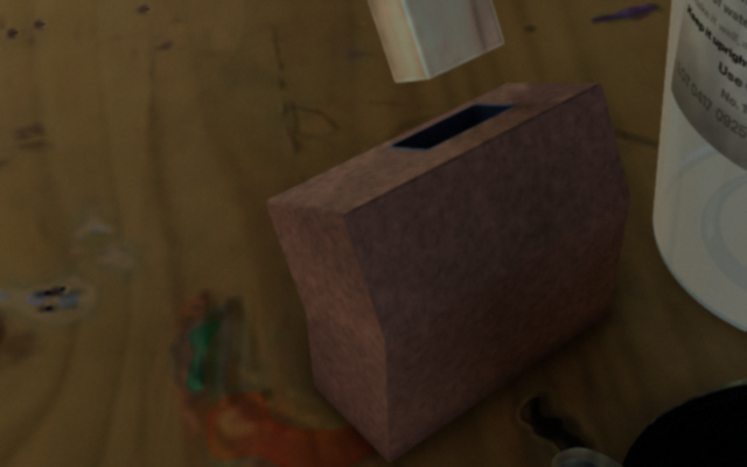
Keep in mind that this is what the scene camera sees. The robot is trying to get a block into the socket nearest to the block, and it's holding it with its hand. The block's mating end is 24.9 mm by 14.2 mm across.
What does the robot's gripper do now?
Swing the block's back end 2.5 degrees to the near side, pivoting on its leading end. Twist it 2.6 degrees clockwise, as seen from its back end. Shift the block 4.0 mm left and 3.0 mm to the near side. Then slide it straight in.
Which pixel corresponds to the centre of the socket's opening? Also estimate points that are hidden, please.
[451, 126]
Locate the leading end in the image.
[450, 64]
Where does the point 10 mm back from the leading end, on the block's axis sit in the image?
[437, 23]
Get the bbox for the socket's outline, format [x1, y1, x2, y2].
[390, 105, 513, 149]
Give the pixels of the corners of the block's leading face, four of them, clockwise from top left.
[393, 84], [470, 49], [506, 43], [429, 80]
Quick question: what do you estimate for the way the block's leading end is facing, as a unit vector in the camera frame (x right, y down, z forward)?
[0.32, 0.91, 0.27]
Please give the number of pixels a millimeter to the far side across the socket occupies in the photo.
1.0
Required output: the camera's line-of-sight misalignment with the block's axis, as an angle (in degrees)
81.3
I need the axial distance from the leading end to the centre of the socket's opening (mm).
13.9
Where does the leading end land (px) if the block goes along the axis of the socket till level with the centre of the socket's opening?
[466, 118]
